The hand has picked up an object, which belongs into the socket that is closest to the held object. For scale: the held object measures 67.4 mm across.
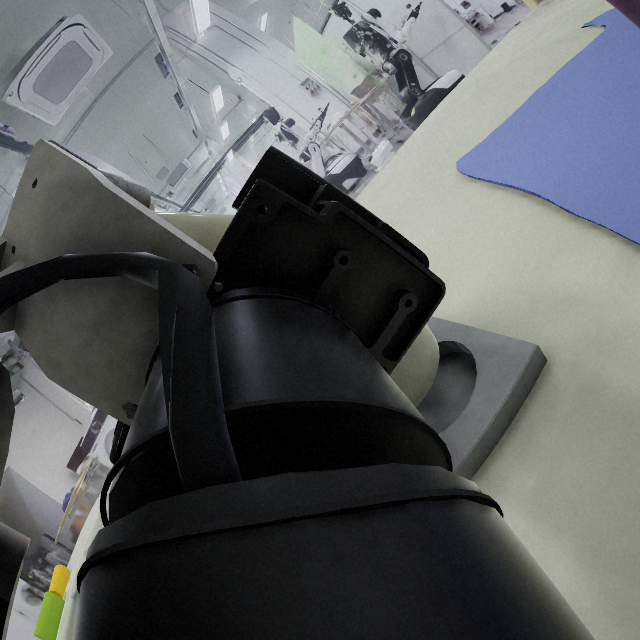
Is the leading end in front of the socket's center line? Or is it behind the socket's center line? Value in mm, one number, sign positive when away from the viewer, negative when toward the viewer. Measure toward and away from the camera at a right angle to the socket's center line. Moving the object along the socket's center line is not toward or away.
13.3

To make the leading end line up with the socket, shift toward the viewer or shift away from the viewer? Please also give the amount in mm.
Toward, 13.3 mm

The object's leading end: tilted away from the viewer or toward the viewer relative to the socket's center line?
Toward

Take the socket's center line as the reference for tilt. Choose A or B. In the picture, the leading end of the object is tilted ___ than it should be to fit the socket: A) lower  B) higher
B

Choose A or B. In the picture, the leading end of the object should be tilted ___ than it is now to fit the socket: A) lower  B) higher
A
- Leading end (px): x=405, y=374
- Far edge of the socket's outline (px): x=401, y=368
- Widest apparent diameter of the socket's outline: 114 px
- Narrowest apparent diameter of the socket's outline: 75 px
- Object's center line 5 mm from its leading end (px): x=399, y=371
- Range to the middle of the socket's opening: 19.7 cm
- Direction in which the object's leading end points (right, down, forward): [0.86, 0.46, 0.23]
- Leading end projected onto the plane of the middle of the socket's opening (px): x=414, y=382
